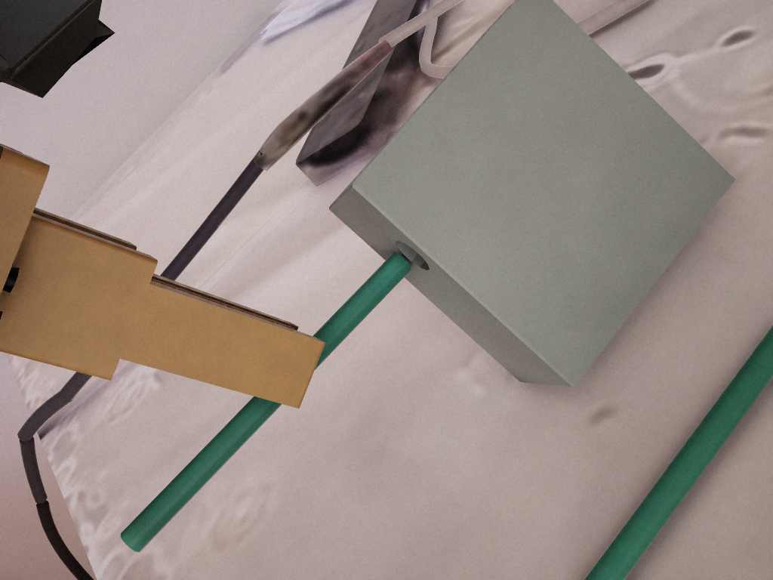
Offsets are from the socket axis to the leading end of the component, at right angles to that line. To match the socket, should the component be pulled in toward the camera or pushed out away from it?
Pulled in

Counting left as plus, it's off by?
1 mm

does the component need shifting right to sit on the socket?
yes

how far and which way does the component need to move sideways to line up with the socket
1 mm right

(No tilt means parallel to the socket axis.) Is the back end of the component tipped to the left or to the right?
left
